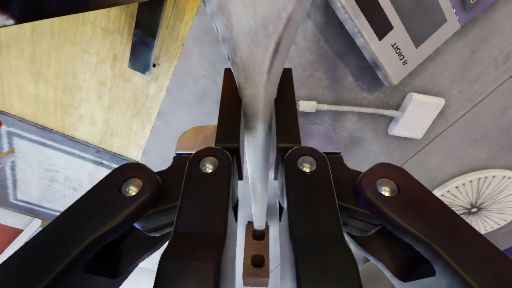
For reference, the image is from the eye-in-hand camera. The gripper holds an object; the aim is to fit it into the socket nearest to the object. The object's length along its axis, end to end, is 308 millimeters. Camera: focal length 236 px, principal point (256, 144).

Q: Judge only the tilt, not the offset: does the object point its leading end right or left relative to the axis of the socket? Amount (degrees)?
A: 1° right
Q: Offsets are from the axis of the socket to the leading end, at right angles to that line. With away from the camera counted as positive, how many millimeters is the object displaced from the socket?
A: 5.3 mm
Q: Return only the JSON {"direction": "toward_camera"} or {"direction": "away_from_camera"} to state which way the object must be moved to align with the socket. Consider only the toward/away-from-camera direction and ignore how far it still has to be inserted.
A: {"direction": "toward_camera"}
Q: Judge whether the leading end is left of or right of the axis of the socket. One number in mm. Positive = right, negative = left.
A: 0.6
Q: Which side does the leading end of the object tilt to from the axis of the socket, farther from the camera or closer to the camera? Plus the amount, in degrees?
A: 9° farther
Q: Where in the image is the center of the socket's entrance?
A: (258, 234)
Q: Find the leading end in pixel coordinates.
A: (259, 225)
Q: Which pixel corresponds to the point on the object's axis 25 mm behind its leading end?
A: (259, 217)
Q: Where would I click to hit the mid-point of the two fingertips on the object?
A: (258, 87)
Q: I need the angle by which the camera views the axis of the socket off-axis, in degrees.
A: 22
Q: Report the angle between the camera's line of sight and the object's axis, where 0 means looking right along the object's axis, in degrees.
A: 15
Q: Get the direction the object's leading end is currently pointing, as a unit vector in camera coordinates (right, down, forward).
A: [0.02, 0.56, 0.83]
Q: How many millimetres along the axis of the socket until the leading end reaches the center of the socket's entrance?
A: 10.2 mm
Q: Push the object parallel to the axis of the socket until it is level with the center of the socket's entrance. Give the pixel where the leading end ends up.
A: (259, 229)
